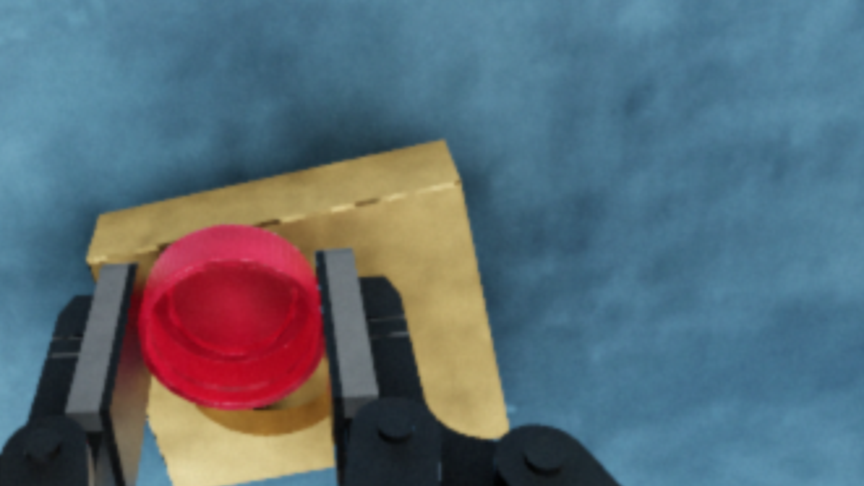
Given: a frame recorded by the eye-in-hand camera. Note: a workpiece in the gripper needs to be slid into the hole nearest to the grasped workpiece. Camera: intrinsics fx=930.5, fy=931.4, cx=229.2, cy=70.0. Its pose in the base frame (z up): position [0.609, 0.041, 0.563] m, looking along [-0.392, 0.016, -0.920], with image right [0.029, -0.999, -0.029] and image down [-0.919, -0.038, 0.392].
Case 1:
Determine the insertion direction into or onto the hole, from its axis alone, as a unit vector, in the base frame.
[0.00, 0.00, -1.00]
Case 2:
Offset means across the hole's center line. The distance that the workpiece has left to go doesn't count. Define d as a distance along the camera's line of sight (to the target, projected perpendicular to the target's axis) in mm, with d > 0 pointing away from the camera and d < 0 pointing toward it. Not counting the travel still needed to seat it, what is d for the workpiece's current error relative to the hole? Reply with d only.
-23.3
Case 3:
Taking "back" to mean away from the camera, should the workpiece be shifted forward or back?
back
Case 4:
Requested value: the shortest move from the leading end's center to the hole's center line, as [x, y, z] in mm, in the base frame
[-23.2, -7.4, 0.0]
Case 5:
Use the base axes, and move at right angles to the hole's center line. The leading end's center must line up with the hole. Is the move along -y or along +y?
-y
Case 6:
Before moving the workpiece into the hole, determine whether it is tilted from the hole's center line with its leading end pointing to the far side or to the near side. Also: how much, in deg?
near side, 0.8 deg
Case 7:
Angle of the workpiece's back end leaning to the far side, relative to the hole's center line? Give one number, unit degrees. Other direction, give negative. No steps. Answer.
0.8
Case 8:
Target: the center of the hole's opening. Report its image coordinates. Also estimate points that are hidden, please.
(266, 368)
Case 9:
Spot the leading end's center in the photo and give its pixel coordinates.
(232, 294)
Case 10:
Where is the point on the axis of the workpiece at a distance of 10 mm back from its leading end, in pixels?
(231, 330)
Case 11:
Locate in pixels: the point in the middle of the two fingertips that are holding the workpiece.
(232, 318)
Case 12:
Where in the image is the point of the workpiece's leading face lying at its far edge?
(232, 362)
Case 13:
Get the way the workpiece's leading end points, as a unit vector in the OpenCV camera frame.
[0.01, -0.40, 0.91]
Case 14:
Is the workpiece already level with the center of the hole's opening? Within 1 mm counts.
no
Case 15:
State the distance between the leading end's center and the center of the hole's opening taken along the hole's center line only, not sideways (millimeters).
7.4 mm
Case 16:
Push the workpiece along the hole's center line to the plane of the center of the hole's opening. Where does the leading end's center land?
(233, 270)
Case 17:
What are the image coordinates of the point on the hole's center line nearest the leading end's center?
(266, 394)
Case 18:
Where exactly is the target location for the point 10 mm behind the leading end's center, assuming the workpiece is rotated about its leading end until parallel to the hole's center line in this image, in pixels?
(230, 329)
